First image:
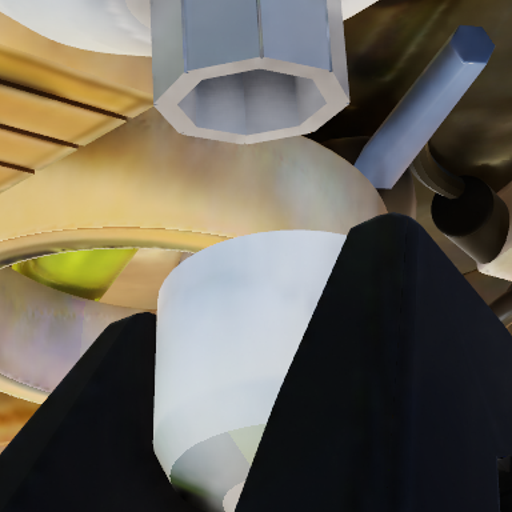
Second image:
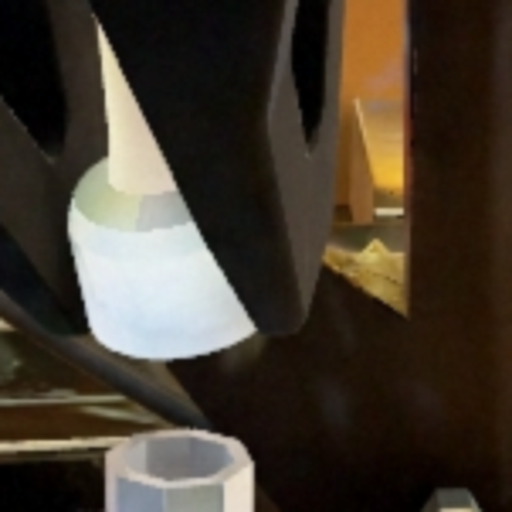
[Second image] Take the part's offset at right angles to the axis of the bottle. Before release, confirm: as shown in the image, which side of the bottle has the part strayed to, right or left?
Right

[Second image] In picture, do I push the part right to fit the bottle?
No

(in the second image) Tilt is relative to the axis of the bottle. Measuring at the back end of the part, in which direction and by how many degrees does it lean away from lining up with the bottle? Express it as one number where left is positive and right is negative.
+10°

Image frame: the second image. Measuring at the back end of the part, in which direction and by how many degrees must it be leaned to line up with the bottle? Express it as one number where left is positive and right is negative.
-10°

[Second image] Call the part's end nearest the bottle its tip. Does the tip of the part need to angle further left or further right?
Further left

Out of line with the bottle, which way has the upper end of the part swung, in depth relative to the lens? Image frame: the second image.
Toward the lens

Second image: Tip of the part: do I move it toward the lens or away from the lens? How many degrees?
Toward the lens, 11°

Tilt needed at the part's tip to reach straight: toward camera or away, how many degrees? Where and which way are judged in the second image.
Toward, 11°

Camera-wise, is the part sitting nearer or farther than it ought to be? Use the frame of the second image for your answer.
farther

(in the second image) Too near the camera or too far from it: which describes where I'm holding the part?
Too far from it.

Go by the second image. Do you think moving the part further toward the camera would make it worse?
No
